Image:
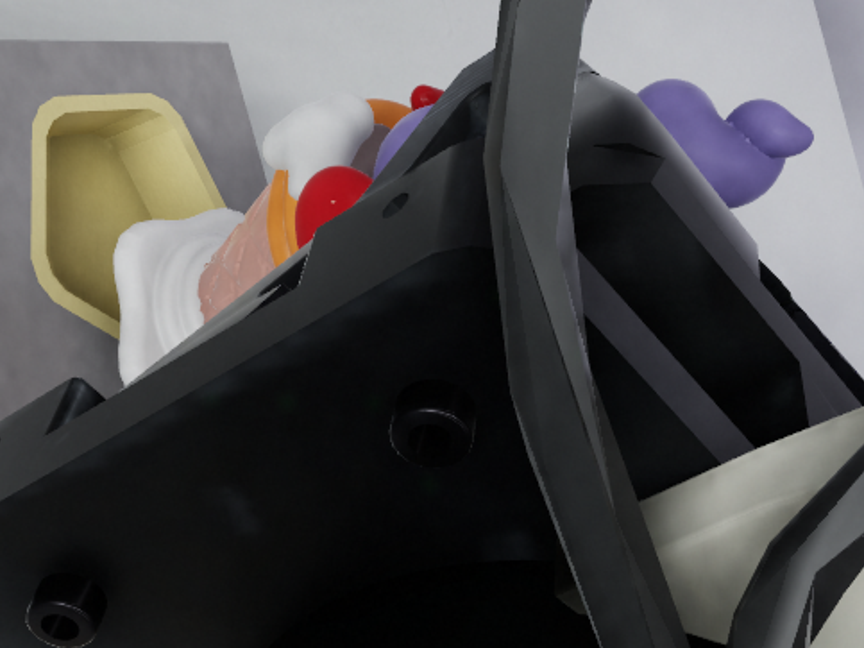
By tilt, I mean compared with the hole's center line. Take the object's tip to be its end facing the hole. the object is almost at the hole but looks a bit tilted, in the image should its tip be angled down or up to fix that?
its tip should be angled up.

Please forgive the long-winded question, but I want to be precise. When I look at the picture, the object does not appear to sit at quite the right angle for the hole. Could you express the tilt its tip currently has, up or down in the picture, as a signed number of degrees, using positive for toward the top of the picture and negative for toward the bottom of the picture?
-5.5°

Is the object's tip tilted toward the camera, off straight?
No.

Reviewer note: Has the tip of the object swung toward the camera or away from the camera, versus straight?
The tip has swung 4.2° away from the camera.

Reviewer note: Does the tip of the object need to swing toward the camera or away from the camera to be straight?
The tip needs to swing 4.2° toward the camera.

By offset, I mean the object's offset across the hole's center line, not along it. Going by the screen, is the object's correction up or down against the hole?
The correction is up on the screen.

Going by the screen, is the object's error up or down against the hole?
The error is down on the screen.
